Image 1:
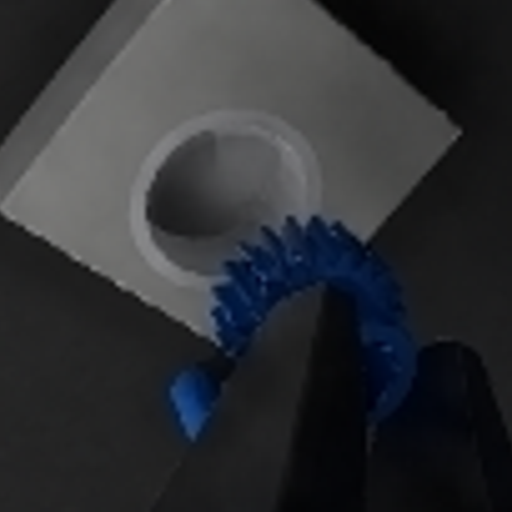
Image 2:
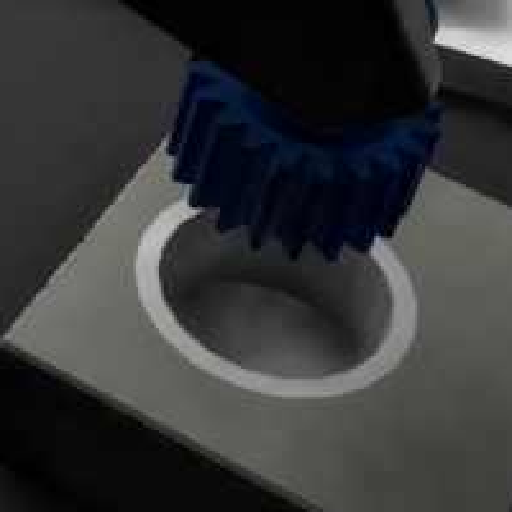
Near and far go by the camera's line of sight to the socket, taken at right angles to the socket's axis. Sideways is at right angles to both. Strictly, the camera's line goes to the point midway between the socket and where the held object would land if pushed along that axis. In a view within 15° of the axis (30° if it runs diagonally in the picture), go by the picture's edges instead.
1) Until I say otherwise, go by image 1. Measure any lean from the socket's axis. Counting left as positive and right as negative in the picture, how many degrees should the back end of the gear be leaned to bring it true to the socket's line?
2°
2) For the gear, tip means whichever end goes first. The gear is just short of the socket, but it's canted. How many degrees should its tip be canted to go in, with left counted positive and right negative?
-2°
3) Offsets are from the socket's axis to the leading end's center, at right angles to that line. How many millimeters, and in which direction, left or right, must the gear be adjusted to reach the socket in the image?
0.7 mm, left
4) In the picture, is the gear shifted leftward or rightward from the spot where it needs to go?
It's shifted rightward.
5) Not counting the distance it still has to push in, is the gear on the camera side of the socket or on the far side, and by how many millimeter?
On the far side, 5.2 mm.
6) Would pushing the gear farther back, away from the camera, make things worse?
Yes
